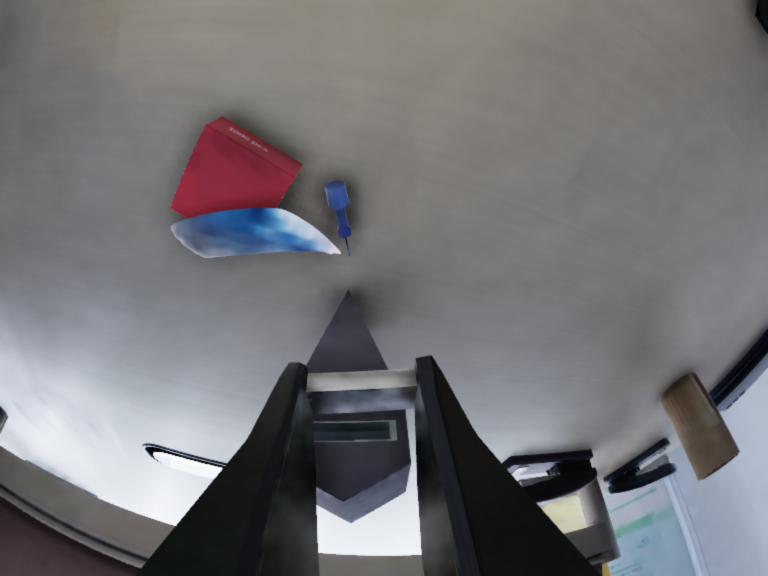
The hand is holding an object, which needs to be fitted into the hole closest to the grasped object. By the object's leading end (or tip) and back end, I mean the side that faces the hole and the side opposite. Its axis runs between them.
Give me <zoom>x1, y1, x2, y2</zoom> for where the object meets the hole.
<zoom>260, 330, 480, 550</zoom>
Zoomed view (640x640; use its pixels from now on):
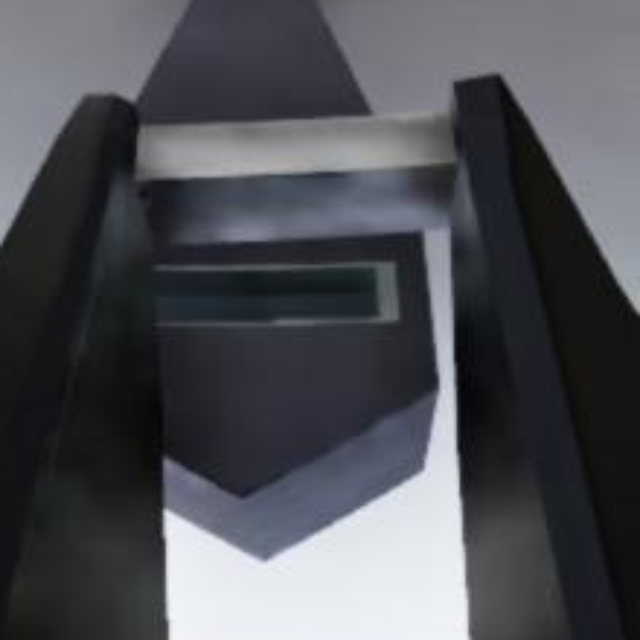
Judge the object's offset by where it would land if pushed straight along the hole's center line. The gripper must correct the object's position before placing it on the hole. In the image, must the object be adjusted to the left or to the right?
To the left
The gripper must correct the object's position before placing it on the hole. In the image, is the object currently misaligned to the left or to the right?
To the right
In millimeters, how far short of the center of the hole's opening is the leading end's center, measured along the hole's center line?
21.4 mm
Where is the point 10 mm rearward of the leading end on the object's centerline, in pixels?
(303, 153)
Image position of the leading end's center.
(307, 212)
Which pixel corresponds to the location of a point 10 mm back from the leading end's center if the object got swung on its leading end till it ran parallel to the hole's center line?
(304, 152)
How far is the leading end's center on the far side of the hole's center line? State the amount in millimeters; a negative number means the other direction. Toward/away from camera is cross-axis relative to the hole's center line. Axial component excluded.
-3.2
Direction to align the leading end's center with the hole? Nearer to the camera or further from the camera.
further
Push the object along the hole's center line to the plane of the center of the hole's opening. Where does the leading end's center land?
(313, 311)
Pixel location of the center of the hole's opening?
(243, 295)
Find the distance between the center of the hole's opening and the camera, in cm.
12.0 cm
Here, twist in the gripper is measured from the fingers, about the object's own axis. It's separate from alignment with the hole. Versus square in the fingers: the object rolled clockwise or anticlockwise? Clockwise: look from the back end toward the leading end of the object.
anticlockwise
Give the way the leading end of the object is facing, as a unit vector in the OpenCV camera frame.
[-0.01, 0.79, 0.62]
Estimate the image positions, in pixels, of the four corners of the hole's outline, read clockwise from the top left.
(114, 268), (376, 266), (379, 318), (109, 320)
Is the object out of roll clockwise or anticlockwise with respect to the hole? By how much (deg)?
anticlockwise, 1.9 degrees
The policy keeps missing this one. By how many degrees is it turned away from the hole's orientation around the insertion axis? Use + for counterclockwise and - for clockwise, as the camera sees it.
1.9°
